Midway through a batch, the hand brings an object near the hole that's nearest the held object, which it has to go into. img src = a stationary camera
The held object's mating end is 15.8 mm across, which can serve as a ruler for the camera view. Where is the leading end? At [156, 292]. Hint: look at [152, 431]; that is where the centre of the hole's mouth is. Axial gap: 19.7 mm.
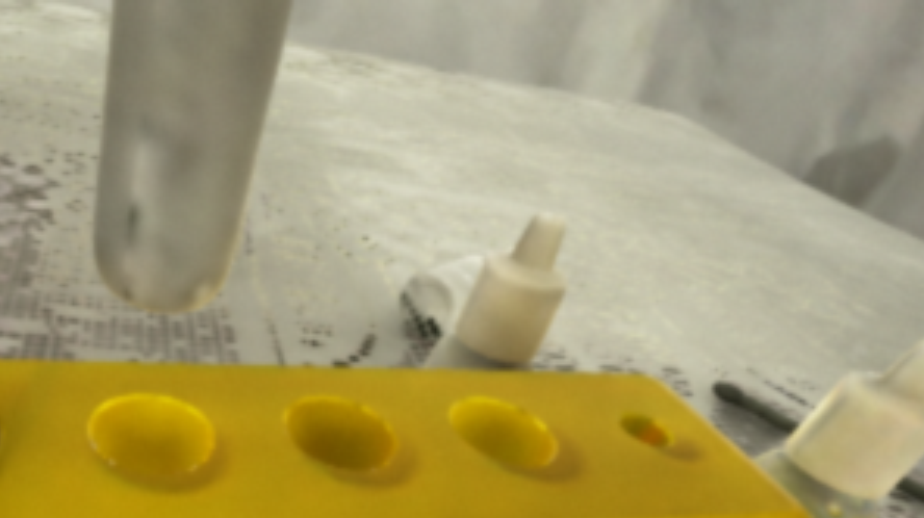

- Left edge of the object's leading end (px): [99, 281]
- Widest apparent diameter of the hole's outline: 122 px
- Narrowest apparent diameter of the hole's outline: 74 px
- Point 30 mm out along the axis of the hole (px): [182, 213]
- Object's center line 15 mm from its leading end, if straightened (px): [172, 162]
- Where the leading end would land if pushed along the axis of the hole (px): [140, 424]
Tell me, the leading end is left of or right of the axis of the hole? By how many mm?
2 mm left
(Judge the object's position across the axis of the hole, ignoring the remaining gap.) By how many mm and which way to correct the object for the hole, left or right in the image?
2 mm right
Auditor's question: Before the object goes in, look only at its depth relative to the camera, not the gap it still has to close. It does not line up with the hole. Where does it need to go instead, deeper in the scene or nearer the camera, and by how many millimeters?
Nearer the camera, 1 mm
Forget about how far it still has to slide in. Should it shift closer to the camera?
Yes
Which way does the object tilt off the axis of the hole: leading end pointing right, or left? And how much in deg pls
2° left
